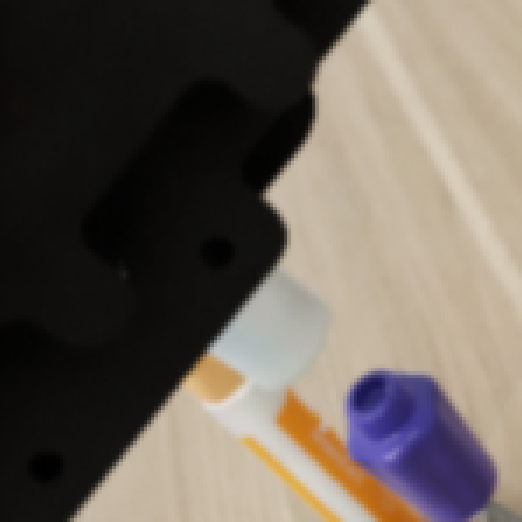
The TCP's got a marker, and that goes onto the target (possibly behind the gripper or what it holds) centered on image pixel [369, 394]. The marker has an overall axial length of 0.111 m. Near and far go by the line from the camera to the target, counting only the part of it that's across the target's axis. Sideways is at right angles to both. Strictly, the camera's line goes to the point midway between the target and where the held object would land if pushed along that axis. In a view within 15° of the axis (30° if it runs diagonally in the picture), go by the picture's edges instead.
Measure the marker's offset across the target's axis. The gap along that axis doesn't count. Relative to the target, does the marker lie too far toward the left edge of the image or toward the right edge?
It lies too far toward the left edge.
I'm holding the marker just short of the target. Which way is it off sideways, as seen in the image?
Left.
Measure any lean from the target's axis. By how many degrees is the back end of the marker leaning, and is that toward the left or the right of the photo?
9.7°, toward the left.
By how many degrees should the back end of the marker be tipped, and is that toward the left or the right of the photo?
9.7°, toward the right.
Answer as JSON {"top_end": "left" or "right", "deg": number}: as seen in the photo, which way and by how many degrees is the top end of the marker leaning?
{"top_end": "left", "deg": 9.7}
